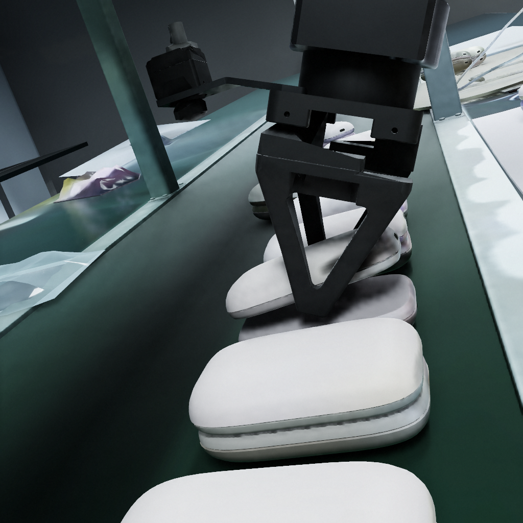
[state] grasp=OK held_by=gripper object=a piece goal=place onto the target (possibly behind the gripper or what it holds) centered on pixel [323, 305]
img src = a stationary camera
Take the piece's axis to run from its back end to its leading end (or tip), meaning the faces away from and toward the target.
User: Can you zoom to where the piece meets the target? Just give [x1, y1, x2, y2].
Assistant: [170, 150, 450, 430]
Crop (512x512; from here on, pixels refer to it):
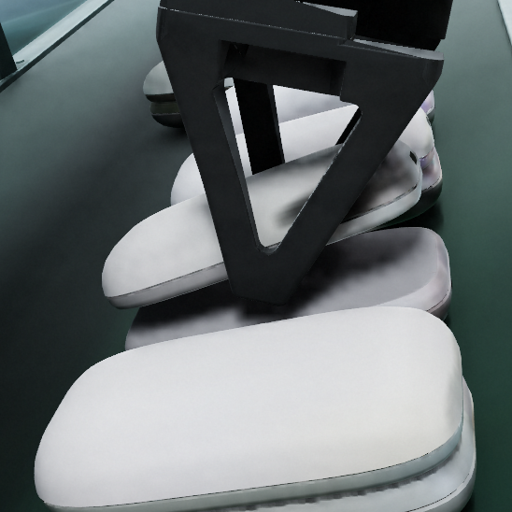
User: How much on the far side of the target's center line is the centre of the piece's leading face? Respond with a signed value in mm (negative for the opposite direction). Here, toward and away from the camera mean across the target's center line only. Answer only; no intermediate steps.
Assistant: 2.7
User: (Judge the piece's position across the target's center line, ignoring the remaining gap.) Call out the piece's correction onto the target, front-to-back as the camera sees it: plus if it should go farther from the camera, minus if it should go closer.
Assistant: -2.7 mm
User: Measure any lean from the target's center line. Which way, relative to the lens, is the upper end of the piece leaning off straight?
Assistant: Away from the lens
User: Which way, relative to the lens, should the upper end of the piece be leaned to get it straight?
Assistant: Toward the lens
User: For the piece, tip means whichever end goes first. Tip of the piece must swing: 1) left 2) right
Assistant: 1
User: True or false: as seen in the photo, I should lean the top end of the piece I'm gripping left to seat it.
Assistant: False
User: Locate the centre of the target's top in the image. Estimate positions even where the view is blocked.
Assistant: (281, 284)
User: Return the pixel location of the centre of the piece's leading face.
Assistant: (268, 243)
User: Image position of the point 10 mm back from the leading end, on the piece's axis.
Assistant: (256, 212)
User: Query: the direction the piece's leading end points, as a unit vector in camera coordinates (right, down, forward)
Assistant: [0.39, 0.91, 0.13]
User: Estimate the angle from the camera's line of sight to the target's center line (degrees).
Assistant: 66.7
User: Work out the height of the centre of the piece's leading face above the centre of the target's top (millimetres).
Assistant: 12.3
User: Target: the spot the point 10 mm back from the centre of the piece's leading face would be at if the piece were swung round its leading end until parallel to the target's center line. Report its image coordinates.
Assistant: (259, 212)
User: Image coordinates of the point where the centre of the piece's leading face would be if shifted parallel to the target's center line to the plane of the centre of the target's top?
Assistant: (280, 280)
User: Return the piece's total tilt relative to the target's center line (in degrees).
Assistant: 10.7
